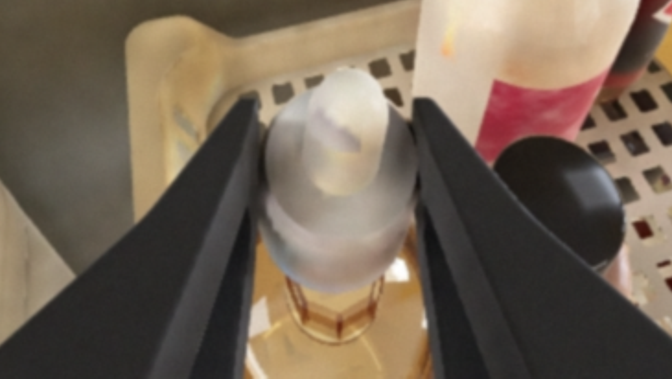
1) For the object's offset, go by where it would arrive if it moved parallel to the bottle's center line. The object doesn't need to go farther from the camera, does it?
Yes, it does.
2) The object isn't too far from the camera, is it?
No, it isn't.
